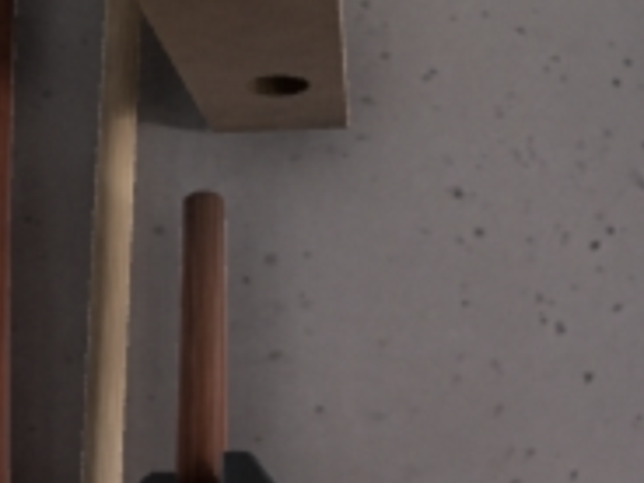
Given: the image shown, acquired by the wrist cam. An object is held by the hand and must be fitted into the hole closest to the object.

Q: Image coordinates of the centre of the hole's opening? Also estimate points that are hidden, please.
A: (277, 86)

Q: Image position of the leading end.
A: (203, 194)

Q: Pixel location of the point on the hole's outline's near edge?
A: (278, 74)

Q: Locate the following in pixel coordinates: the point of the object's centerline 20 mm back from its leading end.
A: (201, 379)

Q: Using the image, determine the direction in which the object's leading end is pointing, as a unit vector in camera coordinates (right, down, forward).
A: [0.02, -0.97, 0.26]

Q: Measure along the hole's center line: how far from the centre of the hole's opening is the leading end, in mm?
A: 12.5 mm

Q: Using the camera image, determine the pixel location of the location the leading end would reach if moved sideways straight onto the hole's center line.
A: (279, 194)

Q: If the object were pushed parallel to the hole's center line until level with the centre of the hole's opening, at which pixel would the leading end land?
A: (203, 85)

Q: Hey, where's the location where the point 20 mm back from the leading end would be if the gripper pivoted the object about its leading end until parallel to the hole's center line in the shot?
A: (201, 379)

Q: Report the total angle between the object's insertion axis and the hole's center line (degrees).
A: 0°
